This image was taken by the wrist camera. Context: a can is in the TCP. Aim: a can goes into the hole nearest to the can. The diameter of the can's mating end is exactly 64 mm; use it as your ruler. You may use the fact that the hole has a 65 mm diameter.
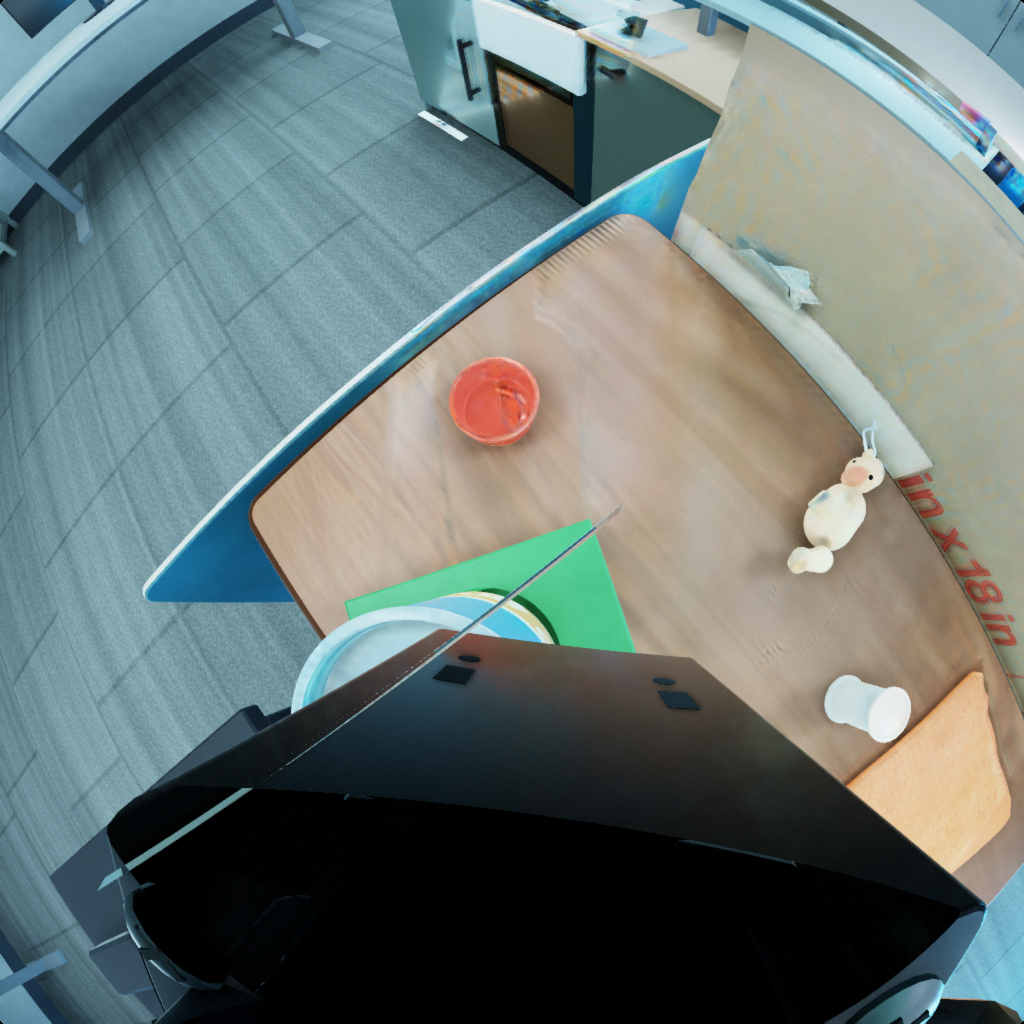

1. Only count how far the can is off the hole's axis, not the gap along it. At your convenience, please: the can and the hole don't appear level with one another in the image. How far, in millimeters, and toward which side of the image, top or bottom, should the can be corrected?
Toward the top, 1.0 mm
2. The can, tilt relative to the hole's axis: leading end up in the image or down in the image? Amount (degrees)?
3 degrees up
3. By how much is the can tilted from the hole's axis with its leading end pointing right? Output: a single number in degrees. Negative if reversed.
0
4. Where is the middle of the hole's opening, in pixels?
(486, 662)
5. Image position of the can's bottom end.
(475, 675)
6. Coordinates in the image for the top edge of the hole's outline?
(486, 587)
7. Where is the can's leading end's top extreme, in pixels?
(474, 591)
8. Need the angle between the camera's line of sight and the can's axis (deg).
16
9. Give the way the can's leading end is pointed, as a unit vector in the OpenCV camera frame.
[0.10, 0.10, 0.99]
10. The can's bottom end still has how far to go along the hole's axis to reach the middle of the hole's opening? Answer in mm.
Can't tell exactly from nearly end-on: probably 20 to 43 mm. A look from the side would help.
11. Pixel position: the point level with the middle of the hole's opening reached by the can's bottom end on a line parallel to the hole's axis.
(486, 664)
